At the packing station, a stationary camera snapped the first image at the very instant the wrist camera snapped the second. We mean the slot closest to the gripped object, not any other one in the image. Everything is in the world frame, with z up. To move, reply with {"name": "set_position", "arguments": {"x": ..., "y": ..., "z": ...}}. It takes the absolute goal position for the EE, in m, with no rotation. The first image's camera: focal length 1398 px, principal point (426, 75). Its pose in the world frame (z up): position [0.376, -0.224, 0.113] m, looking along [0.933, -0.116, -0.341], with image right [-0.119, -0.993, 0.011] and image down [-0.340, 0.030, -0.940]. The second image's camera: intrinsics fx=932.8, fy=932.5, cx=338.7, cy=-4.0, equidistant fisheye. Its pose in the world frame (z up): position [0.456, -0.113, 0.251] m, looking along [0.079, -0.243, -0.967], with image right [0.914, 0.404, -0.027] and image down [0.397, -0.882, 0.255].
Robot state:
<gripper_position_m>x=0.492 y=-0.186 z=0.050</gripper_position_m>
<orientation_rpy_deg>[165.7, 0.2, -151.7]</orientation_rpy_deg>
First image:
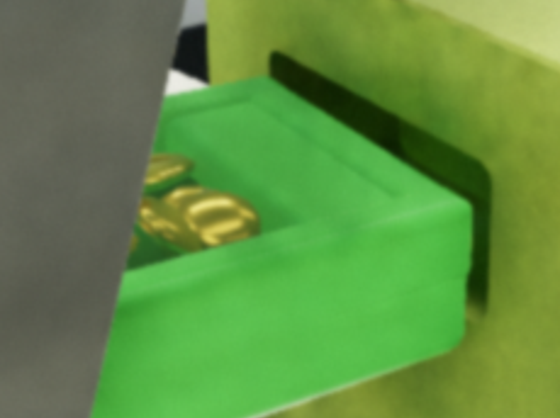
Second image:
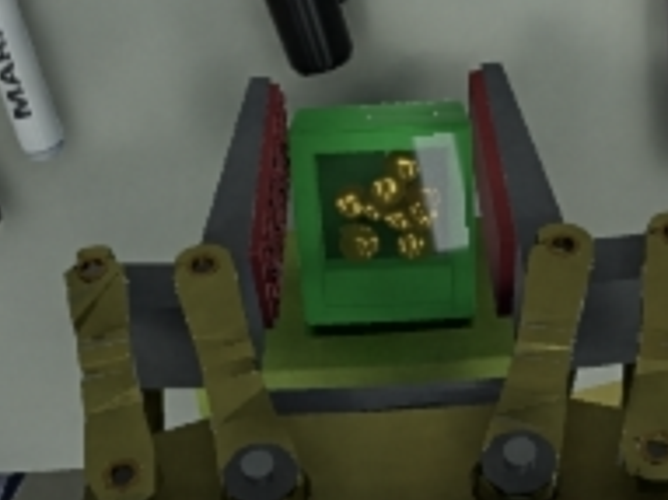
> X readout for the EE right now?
0.492 m
